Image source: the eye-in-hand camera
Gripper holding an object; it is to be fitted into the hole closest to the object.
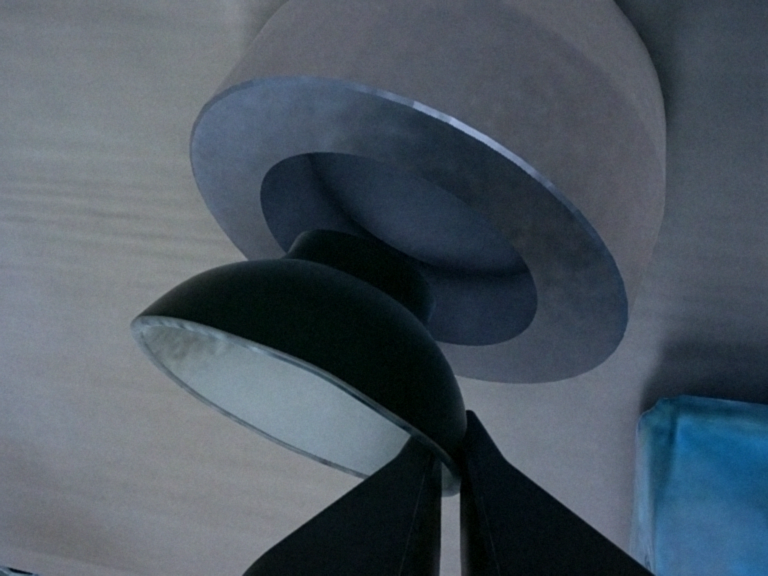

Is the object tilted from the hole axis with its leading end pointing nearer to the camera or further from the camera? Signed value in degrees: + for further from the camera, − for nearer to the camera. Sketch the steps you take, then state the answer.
If it were straight, the object would be seen about 64° from end-on
It's seen about 67° from end-on
Its tail end leans 67 - 64 = 3° further from the camera, so its leading end points nearer to the camera
Answer: -3
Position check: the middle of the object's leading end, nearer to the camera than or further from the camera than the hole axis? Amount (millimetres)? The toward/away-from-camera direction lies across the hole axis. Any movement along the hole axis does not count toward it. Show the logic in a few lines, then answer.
Leading end at (364, 276), hole at (392, 260)
Gap along the axis ≈ 4.4 mm
Pushed straight in, it lands at (372, 260)
Its miss has a component of 9.7 px further from the camera
Scale that way ≈ 2.15 px/mm
Offset = 9.7 / 2.15 = 4.5 mm
Answer: 4.5 mm further
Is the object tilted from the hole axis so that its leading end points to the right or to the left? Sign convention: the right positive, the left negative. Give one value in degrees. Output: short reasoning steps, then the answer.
Leading end at (364, 276)
30 mm back along its center line: (303, 397)
If it were straight, that would be at (300, 393)
The difference has a component of 4.6 px to the right
At about 4.93 px/mm, that's 4.6 / 4.93 = 0.9 mm
Its tail end leans asin(0.9 / 30) = 2° that way, so its leading end points to the left
Answer: -2
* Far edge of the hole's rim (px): (362, 313)
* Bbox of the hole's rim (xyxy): [260, 152, 536, 345]
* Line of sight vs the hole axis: 61 degrees
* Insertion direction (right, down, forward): [0.42, -0.79, 0.44]
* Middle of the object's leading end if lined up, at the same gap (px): (384, 276)
